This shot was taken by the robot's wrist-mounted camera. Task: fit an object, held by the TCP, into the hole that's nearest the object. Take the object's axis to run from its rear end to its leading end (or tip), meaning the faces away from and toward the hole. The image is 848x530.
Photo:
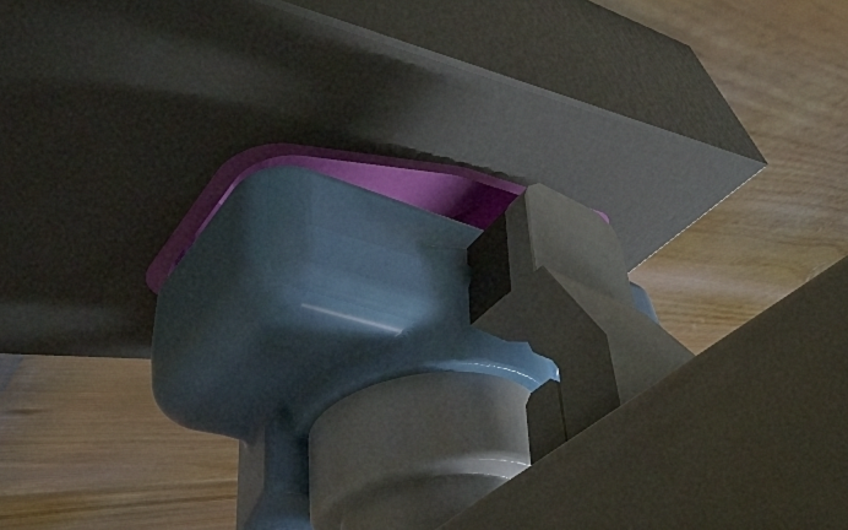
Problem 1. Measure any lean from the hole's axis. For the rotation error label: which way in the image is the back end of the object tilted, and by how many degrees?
Left, 7°

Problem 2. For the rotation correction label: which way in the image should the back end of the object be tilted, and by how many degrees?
Right, 7°

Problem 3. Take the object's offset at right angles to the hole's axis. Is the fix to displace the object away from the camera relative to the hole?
Yes

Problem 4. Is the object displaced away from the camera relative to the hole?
No

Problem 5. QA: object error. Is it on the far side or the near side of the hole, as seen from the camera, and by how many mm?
Near side, 13 mm

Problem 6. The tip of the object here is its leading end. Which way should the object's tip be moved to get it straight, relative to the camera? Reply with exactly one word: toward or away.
toward

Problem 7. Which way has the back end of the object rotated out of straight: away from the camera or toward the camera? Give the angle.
Toward the camera, 7°
